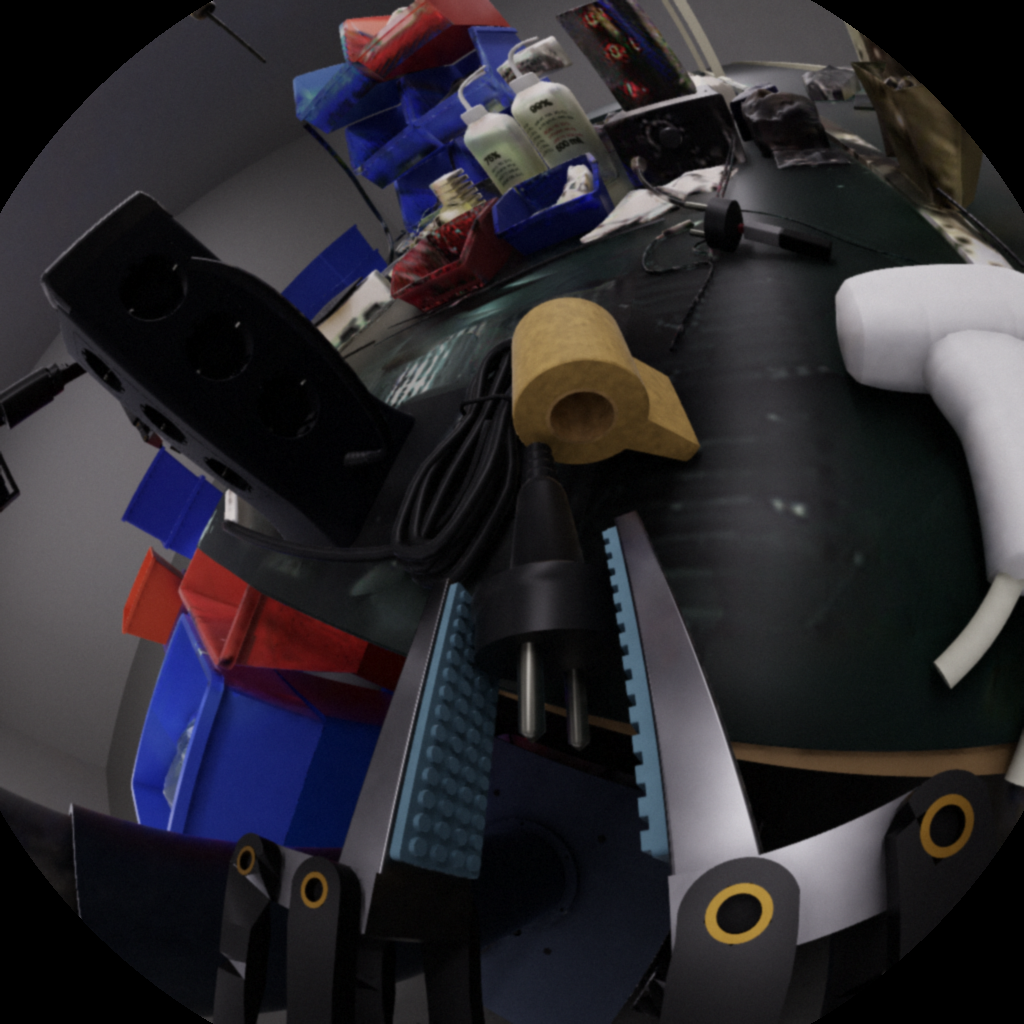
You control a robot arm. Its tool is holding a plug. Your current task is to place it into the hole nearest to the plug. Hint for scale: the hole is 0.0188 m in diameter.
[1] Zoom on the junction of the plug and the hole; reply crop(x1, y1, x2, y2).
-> crop(400, 320, 690, 610)
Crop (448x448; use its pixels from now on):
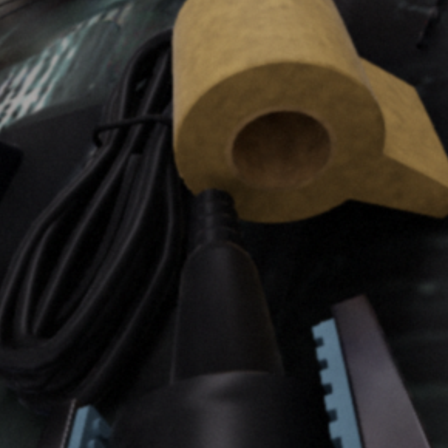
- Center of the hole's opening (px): (281, 150)
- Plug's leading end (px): (212, 195)
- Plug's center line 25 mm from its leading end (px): (220, 293)
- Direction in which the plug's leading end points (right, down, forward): [-0.01, -0.76, 0.65]
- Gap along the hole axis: 3 mm
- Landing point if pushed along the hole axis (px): (211, 186)
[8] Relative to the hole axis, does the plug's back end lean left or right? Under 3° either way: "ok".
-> ok
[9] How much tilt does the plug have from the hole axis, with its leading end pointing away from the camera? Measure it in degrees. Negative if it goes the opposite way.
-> 4
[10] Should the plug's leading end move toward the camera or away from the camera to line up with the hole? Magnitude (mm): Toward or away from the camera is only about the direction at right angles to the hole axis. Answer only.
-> 7 mm toward
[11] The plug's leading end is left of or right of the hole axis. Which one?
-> Left
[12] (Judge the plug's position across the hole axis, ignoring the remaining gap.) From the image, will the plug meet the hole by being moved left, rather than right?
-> No
